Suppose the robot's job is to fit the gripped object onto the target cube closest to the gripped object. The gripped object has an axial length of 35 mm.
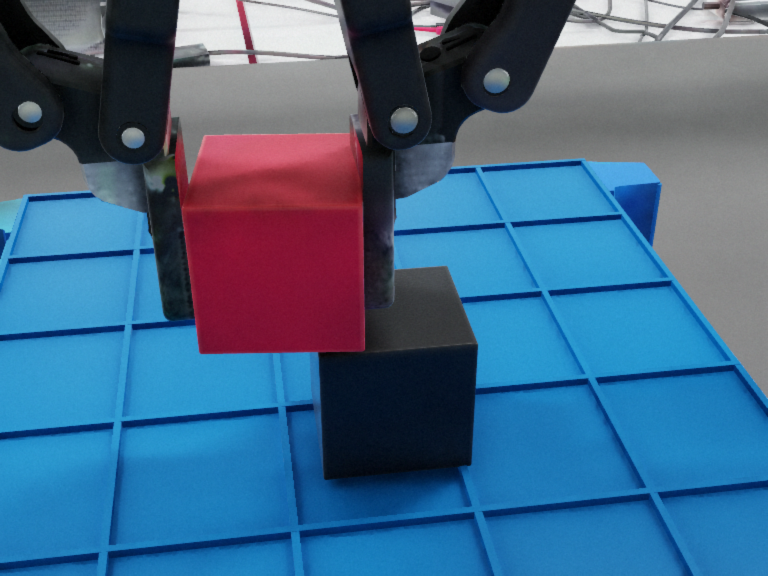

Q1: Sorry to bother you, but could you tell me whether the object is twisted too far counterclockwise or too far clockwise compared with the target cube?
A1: Clockwise
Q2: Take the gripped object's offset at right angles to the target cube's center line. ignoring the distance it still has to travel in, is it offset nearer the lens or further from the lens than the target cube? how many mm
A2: nearer the lens, 3.3 mm
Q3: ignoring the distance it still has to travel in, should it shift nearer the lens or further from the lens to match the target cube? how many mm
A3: further from the lens, 3.3 mm
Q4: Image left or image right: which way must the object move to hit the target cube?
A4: Image right
